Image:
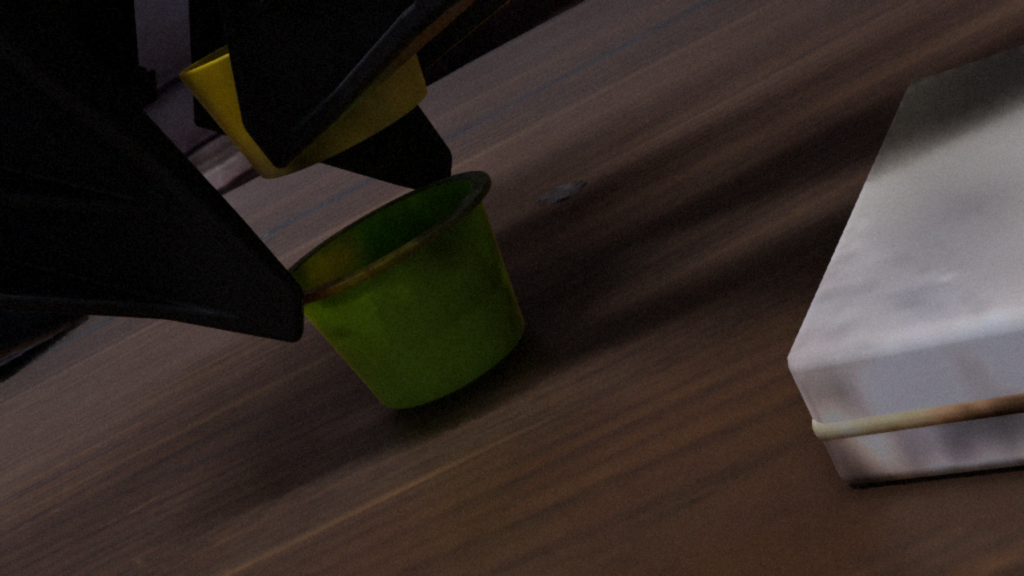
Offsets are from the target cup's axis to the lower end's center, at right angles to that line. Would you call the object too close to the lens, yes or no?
No

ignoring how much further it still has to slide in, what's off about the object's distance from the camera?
it's too far

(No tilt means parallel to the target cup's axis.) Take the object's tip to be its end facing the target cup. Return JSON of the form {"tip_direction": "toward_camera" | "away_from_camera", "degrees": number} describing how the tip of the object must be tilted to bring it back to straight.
{"tip_direction": "toward_camera", "degrees": 3}

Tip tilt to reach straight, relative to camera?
3° toward the camera.

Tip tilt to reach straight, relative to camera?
3° toward the camera.

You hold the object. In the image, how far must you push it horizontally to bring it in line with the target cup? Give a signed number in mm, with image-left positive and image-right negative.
+4.6 mm
